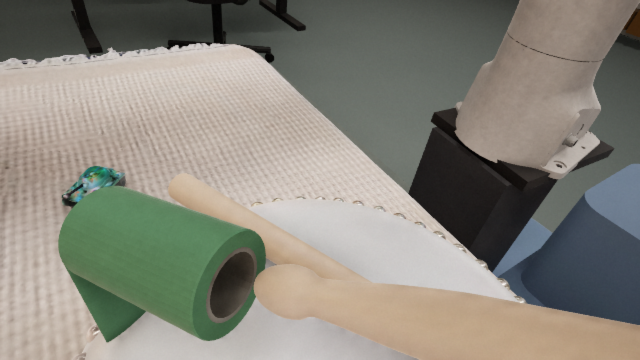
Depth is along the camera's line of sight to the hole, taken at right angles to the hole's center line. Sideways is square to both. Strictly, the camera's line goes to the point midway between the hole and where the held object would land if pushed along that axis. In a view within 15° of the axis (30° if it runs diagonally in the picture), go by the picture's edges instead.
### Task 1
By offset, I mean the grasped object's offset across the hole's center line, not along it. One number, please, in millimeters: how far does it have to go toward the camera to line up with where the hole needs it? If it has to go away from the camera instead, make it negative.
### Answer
+1.7 mm

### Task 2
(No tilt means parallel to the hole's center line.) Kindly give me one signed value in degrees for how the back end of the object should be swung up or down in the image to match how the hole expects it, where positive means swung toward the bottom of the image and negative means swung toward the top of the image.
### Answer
+7°

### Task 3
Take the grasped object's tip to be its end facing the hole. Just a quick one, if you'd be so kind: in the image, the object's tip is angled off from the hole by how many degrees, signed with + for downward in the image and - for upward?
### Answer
+7°

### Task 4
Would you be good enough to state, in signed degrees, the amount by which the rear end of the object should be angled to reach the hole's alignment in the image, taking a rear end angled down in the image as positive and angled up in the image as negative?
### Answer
+7°

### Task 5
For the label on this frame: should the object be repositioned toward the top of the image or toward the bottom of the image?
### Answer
Bottom

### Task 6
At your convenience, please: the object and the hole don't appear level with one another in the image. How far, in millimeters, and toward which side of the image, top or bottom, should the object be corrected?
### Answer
Toward the bottom, 2.7 mm

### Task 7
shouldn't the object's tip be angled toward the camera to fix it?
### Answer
yes

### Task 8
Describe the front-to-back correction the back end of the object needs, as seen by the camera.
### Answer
Leaning away from the camera

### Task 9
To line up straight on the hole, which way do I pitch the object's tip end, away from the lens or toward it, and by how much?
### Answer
Toward the lens, 10°
